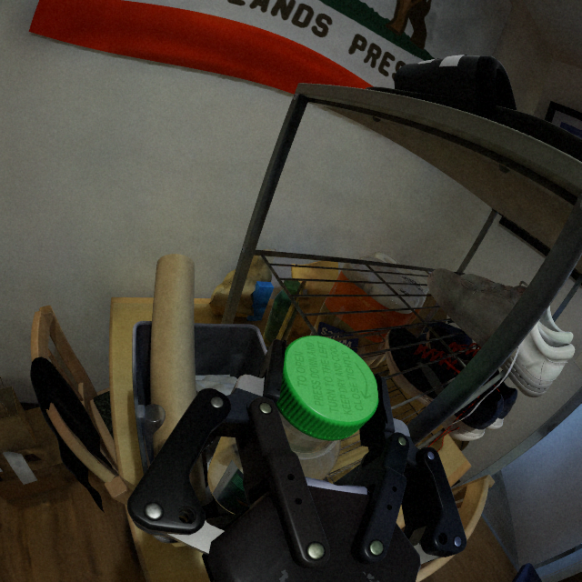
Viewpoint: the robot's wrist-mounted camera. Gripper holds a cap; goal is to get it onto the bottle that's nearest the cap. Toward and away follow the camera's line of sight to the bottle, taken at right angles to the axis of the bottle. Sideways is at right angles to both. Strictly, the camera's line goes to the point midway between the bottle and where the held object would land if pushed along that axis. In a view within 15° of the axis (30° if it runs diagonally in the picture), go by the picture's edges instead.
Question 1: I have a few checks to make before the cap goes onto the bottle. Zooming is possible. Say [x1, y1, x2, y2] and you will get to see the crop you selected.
[220, 280, 410, 470]
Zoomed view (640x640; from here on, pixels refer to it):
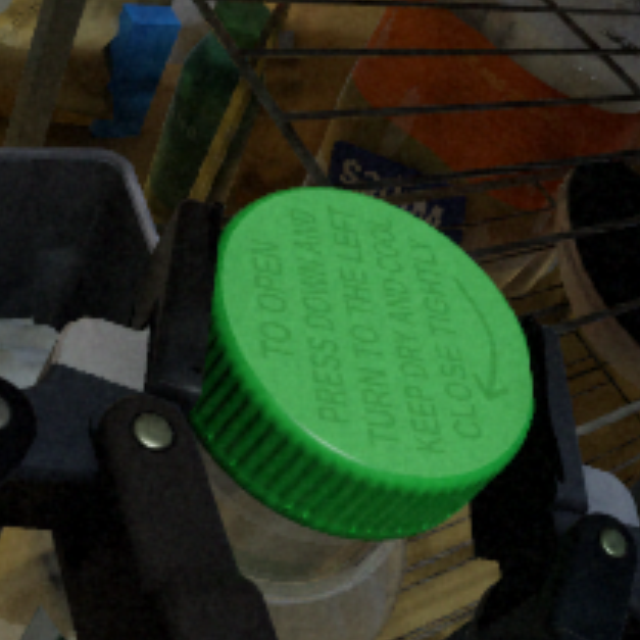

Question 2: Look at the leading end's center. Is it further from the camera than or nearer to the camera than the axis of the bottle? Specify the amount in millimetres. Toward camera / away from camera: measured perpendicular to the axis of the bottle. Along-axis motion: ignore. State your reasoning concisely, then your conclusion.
Leading end at (335, 379), bottle at (306, 412)
Gap along the axis ≈ 8.3 mm
Pushed straight on, it lands at (315, 407)
Its miss has a component of 9.3 px further from the camera
Scale that way ≈ 4.37 px/mm
Offset = 9.3 / 4.37 = 2.1 mm
Answer: Further, 2.1 mm

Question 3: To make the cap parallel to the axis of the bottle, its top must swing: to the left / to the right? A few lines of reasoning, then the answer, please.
Leading end at (335, 379)
10 mm back along its center line: (365, 346)
If it were straight, that would be at (361, 344)
The difference has a component of 4.2 px to the right
At about 6.29 px/mm, that's 4.2 / 6.29 = 0.7 mm
Its top leans asin(0.7 / 10) = 4° that way, so its leading end points to the left
Answer: Left
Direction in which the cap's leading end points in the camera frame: [-0.40, 0.75, 0.52]
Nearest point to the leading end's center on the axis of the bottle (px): (326, 384)
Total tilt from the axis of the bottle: 4°
